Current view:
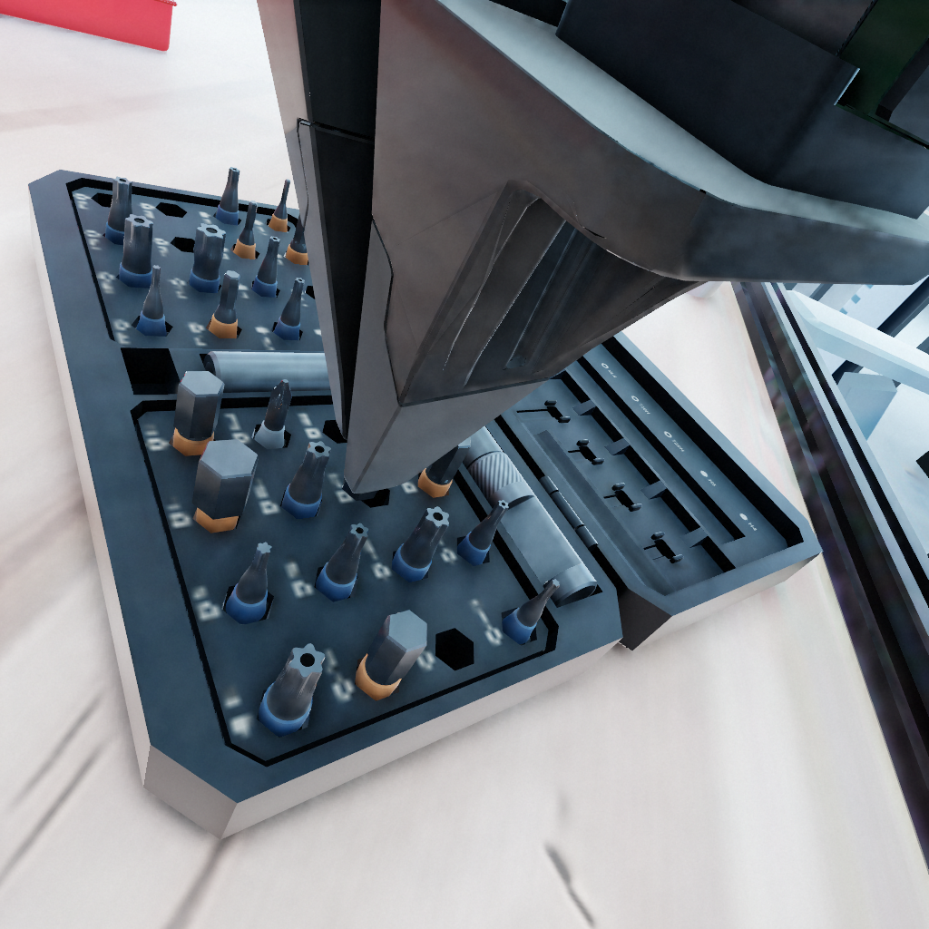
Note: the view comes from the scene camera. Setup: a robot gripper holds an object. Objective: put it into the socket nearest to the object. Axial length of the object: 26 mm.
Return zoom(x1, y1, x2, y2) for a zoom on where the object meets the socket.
zoom(300, 420, 440, 560)
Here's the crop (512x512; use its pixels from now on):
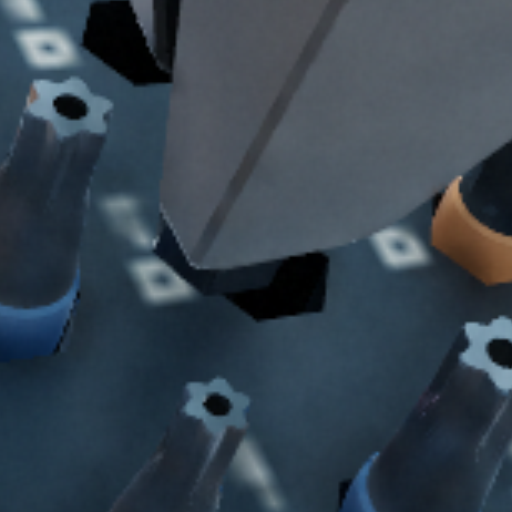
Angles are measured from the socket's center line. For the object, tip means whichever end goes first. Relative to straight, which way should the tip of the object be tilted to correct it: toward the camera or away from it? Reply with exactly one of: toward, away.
toward
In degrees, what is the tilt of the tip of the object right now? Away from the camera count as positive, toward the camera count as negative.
+4.8°
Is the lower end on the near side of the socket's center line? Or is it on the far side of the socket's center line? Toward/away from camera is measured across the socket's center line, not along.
Near side
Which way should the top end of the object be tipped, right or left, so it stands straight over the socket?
It should be tipped left.
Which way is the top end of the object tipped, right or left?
It's tipped right.
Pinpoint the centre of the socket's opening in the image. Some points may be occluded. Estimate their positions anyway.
(265, 268)
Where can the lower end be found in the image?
(211, 249)
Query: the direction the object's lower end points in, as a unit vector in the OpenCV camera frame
[-0.43, 0.60, 0.67]
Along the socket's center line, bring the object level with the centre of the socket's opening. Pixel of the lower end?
(197, 283)
